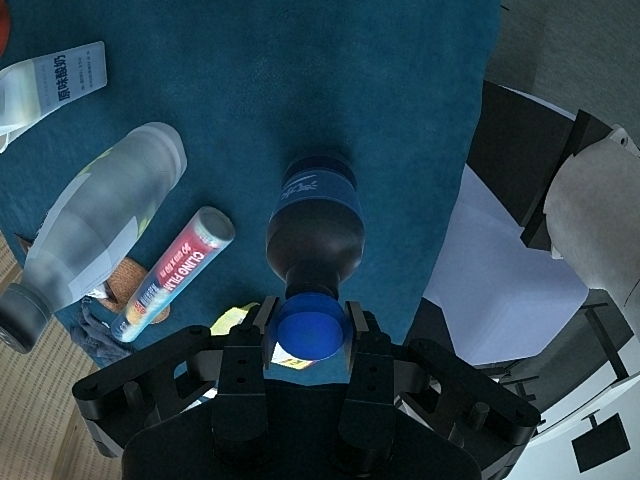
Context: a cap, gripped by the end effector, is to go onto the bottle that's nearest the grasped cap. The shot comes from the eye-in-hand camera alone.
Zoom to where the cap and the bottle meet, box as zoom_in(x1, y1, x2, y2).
zoom_in(250, 250, 370, 370)
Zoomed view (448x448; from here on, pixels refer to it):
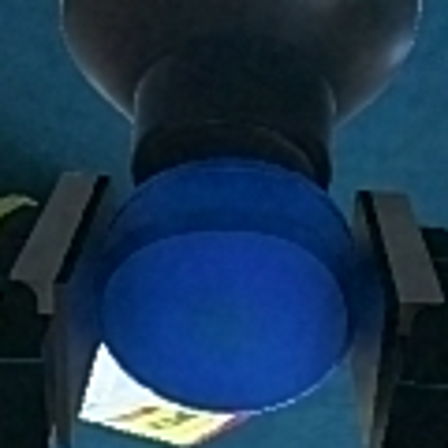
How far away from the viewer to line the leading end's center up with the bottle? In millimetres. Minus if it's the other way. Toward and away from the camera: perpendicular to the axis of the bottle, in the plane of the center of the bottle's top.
-6.8
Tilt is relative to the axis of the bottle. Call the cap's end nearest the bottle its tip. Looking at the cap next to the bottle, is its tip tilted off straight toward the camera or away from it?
Its tip is tilted off away from the camera.
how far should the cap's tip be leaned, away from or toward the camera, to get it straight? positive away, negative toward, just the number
-22°
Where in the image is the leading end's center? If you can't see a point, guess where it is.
[229, 261]
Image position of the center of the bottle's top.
[231, 186]
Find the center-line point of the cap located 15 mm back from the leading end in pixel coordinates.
[226, 324]
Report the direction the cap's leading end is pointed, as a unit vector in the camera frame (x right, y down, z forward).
[0.00, -0.29, 0.96]
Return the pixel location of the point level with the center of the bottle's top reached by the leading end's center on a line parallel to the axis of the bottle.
[231, 217]
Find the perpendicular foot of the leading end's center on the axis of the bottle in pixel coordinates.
[229, 231]
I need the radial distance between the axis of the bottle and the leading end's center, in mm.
6.8 mm
